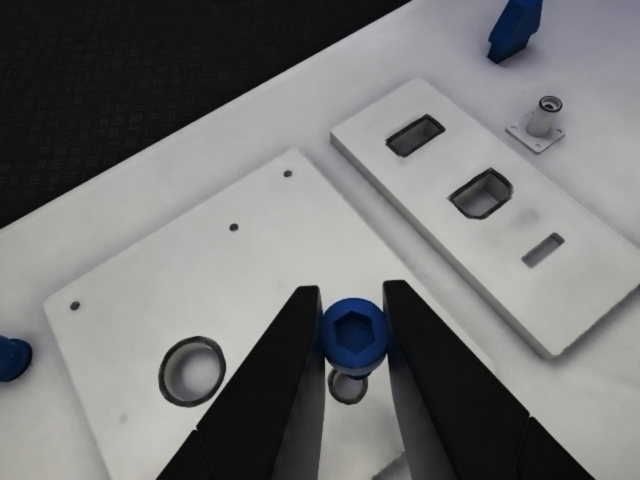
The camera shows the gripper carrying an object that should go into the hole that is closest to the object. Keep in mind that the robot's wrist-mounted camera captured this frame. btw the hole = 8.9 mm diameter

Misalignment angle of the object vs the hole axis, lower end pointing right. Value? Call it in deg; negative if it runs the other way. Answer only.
1.3
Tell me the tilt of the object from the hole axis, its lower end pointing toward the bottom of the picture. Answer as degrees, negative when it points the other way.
0.4
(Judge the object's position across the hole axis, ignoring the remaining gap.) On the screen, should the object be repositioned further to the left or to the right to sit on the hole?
It should be repositioned further to the left.
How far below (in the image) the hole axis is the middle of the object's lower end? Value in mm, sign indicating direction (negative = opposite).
-0.2
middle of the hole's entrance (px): (347, 382)
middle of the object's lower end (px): (357, 362)
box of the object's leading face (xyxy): [339, 344, 374, 380]
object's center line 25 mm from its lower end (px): (354, 335)
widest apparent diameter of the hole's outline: 31 px
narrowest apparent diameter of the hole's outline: 29 px
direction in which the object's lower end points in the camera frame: [0.10, 0.46, 0.88]
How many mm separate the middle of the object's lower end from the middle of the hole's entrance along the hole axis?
Unclear when looking along the axis: about 23 to 37 mm. A look from the side would help.
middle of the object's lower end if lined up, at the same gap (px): (345, 363)
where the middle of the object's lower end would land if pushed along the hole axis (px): (356, 381)
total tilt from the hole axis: 1.4 degrees
